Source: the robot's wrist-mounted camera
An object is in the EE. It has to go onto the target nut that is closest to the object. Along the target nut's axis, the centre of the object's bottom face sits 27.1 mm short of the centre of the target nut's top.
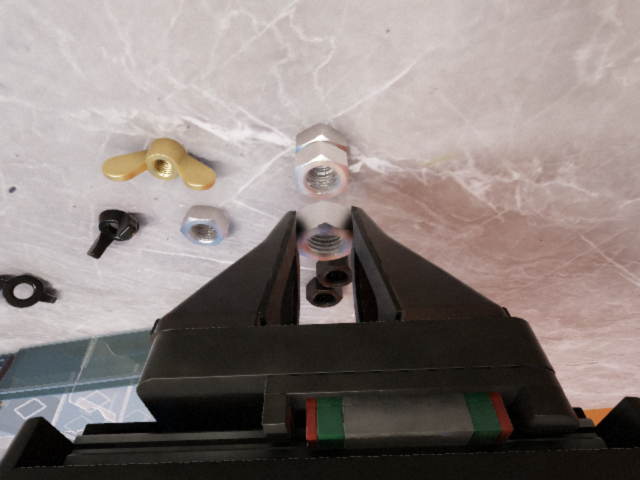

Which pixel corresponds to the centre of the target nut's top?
(321, 180)

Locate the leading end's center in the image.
(324, 220)

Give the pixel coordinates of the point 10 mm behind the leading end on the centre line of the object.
(325, 241)

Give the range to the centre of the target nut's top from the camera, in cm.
17.0 cm

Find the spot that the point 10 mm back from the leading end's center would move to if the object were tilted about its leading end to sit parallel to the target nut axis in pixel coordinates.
(324, 239)

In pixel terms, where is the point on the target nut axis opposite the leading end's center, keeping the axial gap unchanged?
(323, 224)

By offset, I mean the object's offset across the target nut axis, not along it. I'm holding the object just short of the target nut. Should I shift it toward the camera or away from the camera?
I should shift it away from the camera.

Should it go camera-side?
No.

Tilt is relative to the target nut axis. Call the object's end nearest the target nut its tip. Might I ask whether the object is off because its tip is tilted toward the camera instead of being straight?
Yes

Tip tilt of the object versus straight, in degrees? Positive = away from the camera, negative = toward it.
-7°

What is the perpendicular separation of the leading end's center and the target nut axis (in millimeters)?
2.6
